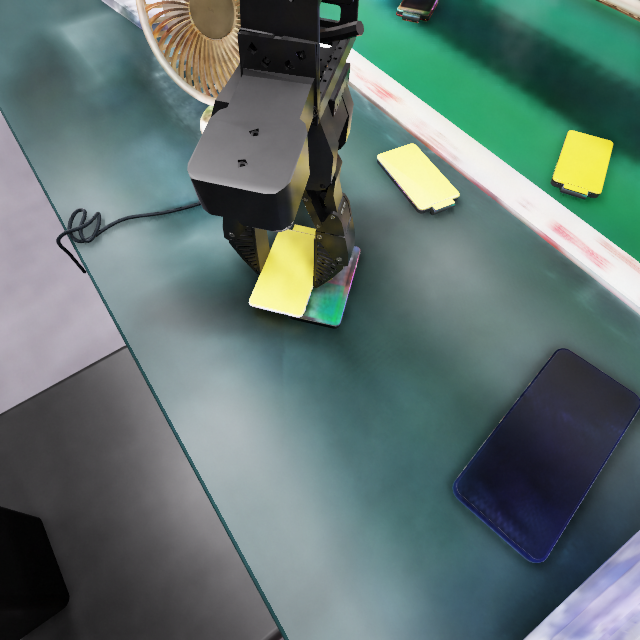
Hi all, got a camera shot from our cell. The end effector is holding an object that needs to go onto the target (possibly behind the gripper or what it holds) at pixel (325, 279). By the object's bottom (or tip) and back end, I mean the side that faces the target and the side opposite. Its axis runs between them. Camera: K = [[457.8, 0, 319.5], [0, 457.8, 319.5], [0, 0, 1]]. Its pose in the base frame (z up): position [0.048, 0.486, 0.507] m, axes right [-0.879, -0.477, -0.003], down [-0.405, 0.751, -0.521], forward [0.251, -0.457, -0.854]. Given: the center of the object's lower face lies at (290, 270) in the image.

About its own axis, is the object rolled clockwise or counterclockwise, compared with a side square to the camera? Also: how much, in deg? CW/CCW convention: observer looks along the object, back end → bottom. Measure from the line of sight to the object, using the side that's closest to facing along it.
Clockwise, 19°
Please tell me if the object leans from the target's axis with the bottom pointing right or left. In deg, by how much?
Left, 2°
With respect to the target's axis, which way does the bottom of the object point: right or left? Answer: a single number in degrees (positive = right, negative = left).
-2
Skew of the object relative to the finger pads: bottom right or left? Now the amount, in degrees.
Hard to tell from this view: probably between 46° left and 32° right. A closer look or another angle would help.
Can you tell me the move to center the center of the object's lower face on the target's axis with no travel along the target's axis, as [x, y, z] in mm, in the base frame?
[-31.1, -10.5, 0.0]
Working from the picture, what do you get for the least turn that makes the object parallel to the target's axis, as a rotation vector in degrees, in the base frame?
[-1, 1, 0]
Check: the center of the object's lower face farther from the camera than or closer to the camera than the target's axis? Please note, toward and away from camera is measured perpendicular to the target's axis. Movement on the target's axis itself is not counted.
Farther
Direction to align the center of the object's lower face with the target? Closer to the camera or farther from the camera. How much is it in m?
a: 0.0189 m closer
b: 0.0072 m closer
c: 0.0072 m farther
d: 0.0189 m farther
b
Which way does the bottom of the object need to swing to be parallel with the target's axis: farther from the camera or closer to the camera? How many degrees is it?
0°
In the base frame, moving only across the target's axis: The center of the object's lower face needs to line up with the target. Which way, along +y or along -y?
-y
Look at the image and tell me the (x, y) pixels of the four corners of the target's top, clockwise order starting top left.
(312, 236), (361, 246), (339, 327), (284, 315)
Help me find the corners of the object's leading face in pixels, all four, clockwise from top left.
(279, 228), (329, 239), (302, 318), (247, 305)
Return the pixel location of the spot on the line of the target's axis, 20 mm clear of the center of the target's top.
(325, 266)
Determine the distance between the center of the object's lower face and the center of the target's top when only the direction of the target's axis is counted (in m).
0.0058 m
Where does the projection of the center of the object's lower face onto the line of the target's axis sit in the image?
(325, 275)
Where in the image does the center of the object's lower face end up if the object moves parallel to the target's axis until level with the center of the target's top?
(290, 274)
